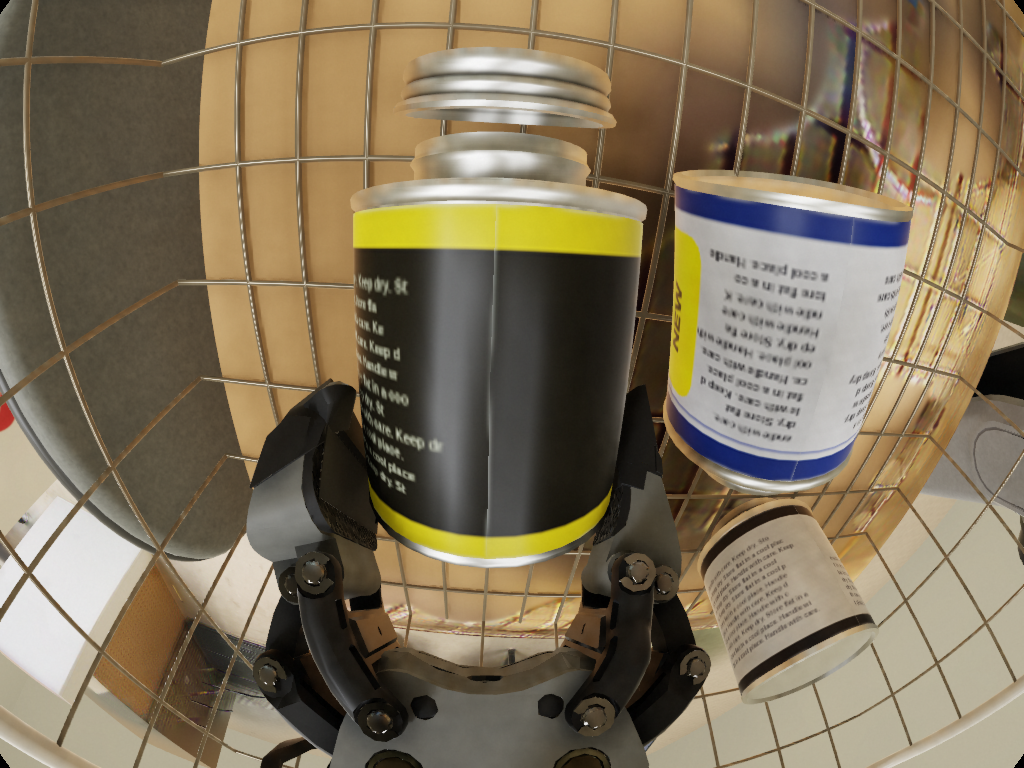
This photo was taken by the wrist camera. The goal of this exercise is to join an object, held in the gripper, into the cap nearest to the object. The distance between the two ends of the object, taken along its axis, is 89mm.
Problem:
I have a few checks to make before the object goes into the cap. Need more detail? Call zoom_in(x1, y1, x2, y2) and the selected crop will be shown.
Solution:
zoom_in(240, 20, 830, 610)
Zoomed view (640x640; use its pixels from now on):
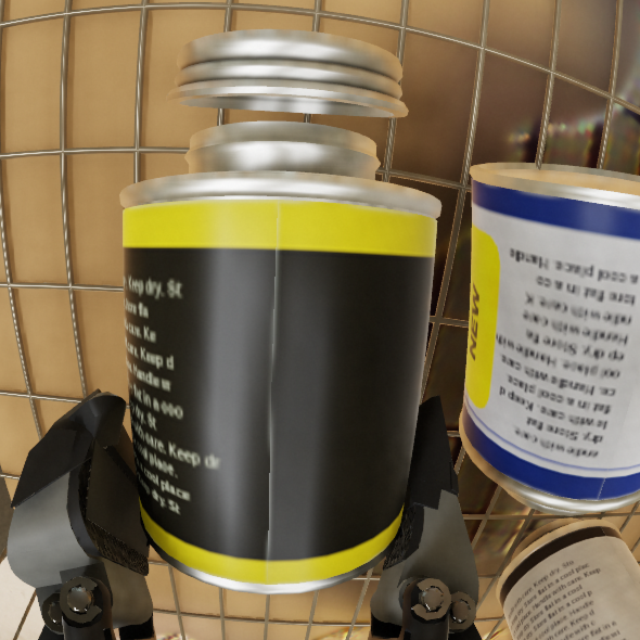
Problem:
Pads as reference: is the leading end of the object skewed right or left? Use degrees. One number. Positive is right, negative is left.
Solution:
0
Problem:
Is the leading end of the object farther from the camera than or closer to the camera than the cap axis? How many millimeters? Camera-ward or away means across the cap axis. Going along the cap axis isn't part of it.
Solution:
Can't tell exactly from this view: probably between 1.0 mm closer and 13.0 mm farther. A closer look or another angle would help.
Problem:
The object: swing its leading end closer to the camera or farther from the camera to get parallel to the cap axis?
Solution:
Closer
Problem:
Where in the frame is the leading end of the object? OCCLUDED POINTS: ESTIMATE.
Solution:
(283, 142)
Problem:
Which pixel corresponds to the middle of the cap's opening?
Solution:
(287, 105)
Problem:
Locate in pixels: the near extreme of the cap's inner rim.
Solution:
(287, 96)
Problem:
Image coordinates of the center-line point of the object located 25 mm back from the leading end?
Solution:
(278, 254)
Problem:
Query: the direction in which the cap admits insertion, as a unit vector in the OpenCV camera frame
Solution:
[0.07, -0.86, -0.51]
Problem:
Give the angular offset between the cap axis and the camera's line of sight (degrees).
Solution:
86
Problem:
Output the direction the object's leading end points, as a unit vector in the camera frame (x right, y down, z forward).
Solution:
[0.04, -0.95, -0.32]
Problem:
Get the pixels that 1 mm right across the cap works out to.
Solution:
4.9
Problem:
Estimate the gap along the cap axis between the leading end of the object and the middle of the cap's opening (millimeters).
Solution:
8.1
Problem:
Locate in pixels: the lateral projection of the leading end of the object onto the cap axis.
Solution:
(284, 143)
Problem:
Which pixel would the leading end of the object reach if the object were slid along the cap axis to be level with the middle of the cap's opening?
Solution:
(285, 107)
